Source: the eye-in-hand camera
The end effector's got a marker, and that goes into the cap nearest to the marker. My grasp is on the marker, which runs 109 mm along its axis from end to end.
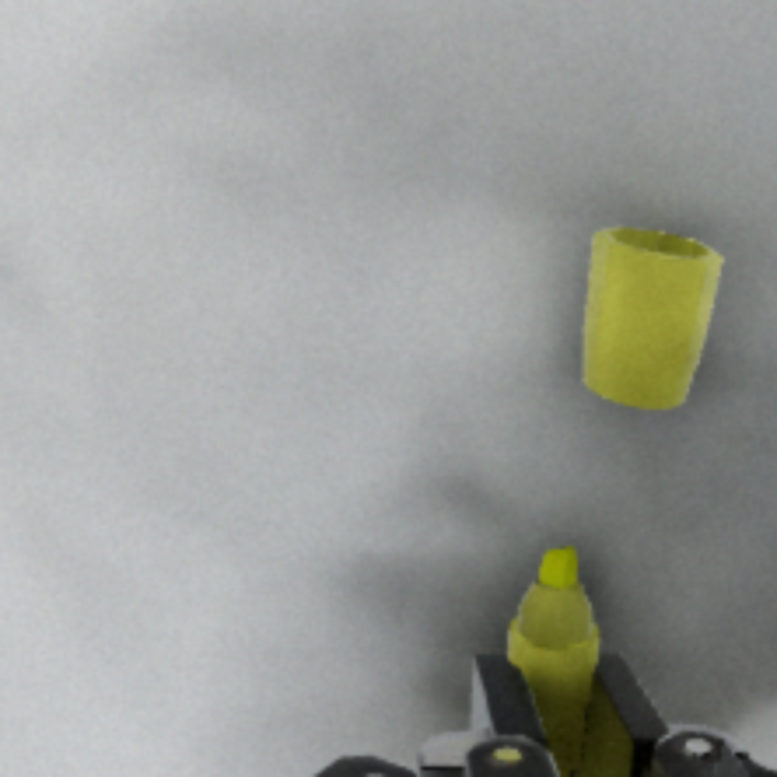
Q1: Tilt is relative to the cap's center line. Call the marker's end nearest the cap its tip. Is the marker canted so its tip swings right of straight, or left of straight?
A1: Left

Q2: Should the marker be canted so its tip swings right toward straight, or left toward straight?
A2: Right

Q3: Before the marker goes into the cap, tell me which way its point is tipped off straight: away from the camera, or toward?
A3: Away

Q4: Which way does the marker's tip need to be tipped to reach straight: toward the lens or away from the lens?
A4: Toward the lens, by 9.4°.

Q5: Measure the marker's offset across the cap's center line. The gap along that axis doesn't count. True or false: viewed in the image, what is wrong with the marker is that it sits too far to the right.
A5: False

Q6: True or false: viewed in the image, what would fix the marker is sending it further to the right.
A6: True

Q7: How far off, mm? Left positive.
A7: 6.5 mm
